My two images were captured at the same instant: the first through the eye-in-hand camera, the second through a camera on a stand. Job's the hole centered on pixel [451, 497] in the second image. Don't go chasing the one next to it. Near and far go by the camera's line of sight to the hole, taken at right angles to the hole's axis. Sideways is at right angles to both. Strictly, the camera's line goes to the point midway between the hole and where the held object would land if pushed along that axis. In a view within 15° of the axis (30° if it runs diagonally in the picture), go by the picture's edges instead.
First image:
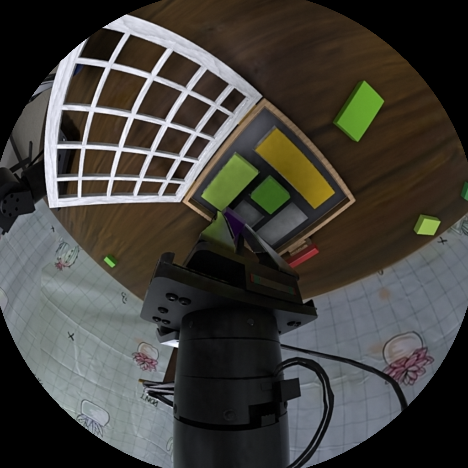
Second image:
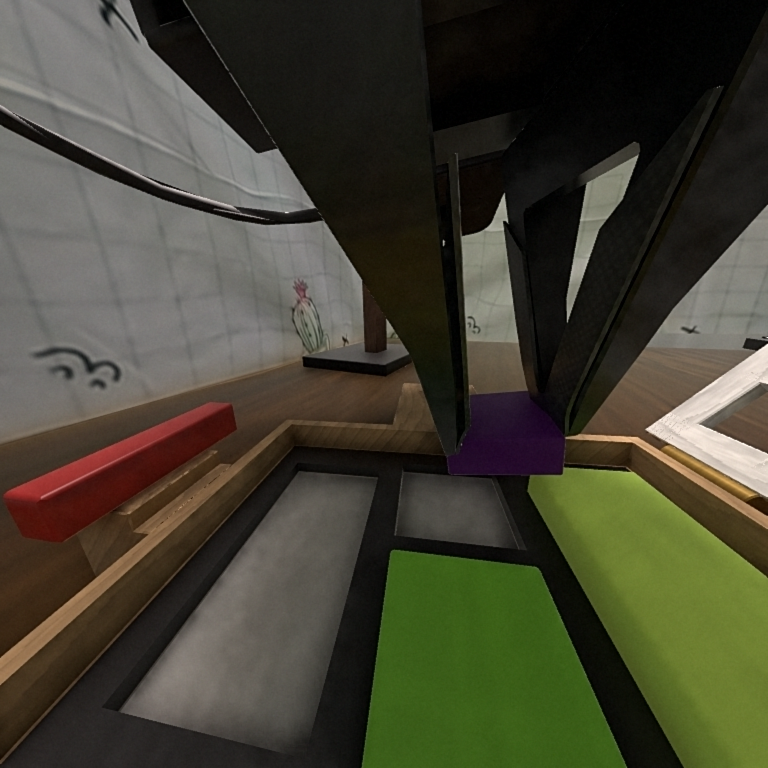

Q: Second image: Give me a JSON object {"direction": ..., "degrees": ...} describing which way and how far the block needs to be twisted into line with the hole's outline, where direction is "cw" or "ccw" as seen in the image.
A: {"direction": "ccw", "degrees": 5}

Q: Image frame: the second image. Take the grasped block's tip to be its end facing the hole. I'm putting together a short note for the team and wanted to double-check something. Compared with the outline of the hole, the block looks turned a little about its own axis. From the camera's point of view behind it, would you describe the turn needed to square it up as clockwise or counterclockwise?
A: Counterclockwise

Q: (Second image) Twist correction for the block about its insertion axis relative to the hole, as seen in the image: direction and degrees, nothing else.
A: counterclockwise 5°

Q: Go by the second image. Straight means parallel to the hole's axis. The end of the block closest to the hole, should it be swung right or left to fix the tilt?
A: It should be swung left.

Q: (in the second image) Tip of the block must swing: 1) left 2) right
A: 1

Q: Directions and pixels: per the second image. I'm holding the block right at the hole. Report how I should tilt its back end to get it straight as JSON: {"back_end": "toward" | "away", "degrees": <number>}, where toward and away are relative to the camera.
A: {"back_end": "away", "degrees": 8}

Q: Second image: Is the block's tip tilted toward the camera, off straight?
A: No.

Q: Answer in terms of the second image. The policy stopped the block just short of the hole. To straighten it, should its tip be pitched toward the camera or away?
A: Its tip should be pitched toward the camera.

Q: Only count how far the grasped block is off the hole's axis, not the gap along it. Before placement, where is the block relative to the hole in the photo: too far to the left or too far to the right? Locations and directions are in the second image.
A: It's too far to the right.

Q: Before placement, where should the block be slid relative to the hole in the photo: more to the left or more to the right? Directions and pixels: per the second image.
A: It should be slid more to the left.

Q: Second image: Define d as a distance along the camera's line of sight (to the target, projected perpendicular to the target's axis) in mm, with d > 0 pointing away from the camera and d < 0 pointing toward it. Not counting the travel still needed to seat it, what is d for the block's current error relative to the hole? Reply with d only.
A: 13

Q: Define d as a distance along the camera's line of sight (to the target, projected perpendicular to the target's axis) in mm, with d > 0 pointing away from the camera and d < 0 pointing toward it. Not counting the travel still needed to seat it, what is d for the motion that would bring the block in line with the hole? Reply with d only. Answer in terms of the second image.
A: -13
